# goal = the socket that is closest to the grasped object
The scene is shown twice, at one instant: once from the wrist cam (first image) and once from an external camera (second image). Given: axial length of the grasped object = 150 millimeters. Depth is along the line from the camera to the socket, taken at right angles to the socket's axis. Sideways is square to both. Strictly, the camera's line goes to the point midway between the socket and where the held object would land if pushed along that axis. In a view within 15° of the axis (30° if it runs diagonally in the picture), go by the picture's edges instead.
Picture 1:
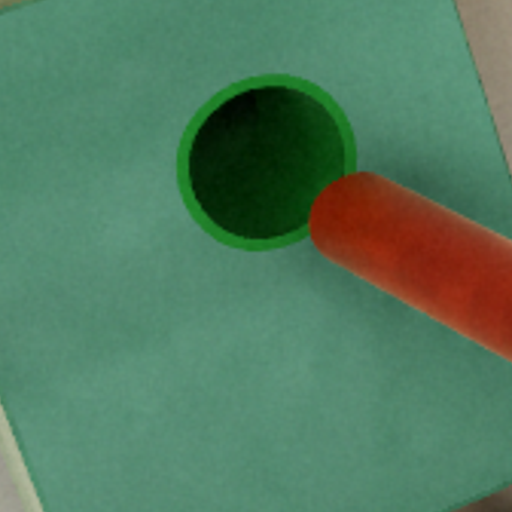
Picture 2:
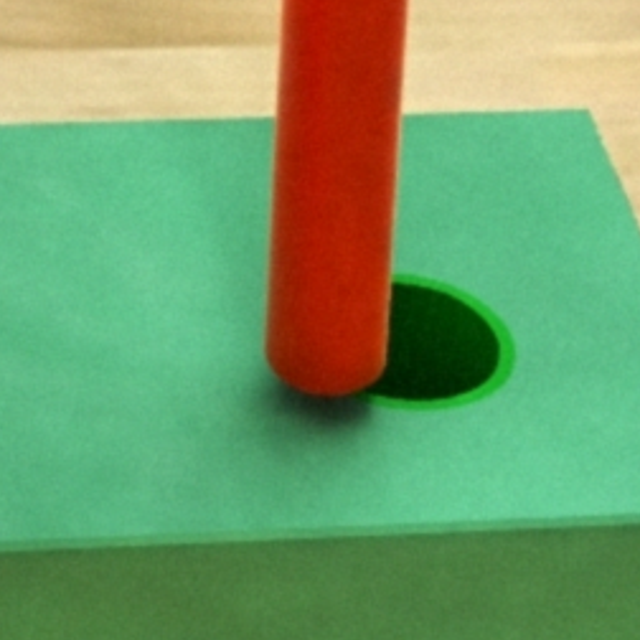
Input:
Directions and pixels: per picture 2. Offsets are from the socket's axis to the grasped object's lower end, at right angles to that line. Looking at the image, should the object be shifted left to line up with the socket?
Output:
No

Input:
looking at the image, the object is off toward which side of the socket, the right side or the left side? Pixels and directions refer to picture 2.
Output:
the left side

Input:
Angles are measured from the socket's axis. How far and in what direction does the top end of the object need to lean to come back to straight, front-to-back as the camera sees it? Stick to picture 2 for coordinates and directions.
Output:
6° away from the camera

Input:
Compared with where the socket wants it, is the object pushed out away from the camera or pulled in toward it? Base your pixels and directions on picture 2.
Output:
Pulled in

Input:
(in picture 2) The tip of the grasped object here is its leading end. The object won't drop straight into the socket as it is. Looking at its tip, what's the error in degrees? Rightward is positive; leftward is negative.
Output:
+3°

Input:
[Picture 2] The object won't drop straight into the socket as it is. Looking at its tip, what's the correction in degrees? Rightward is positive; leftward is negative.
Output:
-3°
